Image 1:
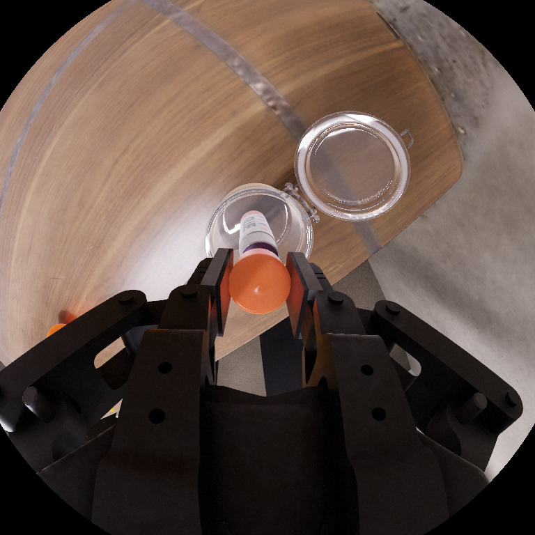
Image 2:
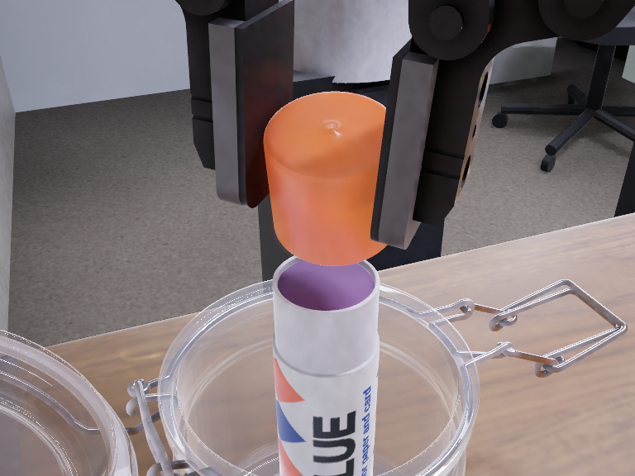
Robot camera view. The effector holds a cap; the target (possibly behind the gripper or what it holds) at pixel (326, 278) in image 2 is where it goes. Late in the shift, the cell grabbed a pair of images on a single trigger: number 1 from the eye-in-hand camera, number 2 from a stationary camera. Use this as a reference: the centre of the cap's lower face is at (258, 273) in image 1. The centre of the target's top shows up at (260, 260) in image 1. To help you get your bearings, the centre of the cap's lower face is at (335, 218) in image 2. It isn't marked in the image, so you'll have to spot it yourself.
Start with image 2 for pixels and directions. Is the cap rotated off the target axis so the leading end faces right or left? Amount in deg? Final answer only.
Right, 2 degrees
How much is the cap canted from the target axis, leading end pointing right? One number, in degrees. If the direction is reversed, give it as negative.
2
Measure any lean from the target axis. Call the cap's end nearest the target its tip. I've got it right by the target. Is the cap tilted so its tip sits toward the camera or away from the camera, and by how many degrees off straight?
Tip away from the camera, 15°
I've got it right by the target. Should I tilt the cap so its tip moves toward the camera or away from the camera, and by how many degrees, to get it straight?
Tip toward the camera, 15°
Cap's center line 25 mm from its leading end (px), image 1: (259, 285)
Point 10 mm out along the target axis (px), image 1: (261, 267)
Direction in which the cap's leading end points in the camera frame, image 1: [-0.06, -0.17, 0.98]
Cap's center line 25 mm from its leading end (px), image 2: (331, 129)
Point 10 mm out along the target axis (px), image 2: (326, 243)
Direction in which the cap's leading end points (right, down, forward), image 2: [0.05, 0.66, 0.75]
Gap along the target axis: 16.6 mm
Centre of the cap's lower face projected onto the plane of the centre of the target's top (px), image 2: (335, 279)
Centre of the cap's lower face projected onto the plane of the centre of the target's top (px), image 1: (256, 261)
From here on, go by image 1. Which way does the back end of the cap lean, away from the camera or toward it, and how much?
Toward the camera, 16 degrees.
